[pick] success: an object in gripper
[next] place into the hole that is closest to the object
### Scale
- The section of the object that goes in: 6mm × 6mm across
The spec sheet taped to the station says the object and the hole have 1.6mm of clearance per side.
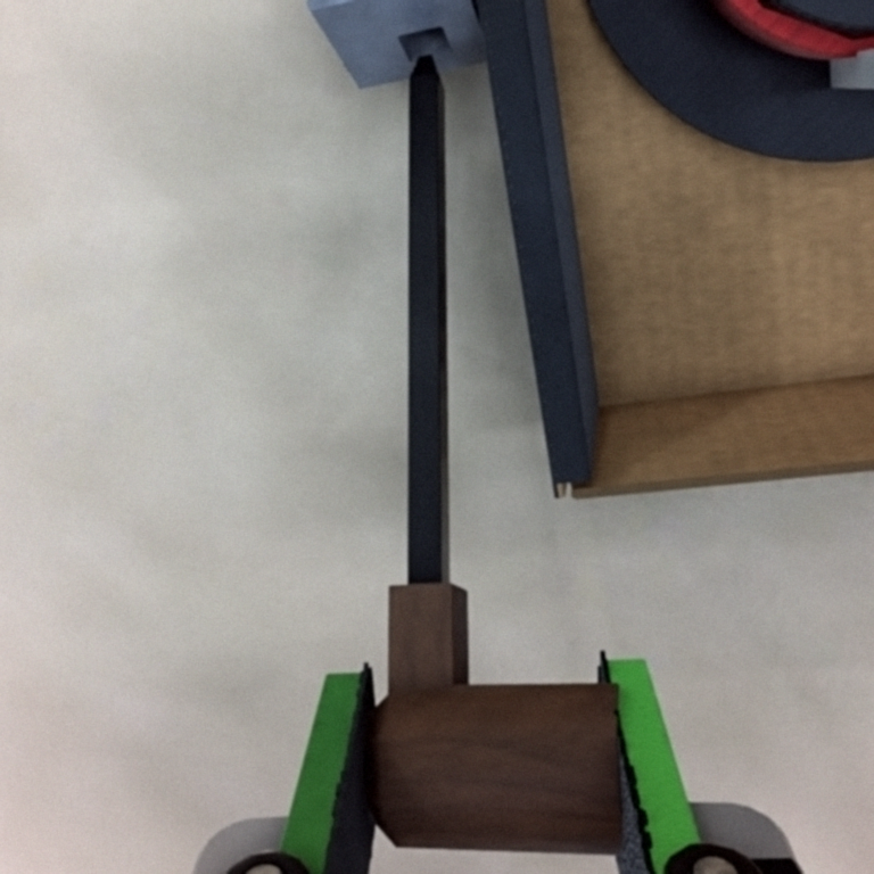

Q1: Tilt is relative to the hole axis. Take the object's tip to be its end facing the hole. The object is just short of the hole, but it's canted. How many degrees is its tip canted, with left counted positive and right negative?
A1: -4°
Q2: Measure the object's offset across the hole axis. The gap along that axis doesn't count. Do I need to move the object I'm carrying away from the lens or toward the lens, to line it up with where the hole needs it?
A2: I need to move it toward the lens.
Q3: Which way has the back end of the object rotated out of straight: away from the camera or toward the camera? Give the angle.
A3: Toward the camera, 6°
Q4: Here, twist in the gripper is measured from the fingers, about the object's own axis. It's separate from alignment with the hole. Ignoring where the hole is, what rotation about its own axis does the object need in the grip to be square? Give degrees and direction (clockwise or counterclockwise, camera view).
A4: 11° clockwise
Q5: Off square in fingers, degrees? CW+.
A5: -11°
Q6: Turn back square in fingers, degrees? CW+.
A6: +11°
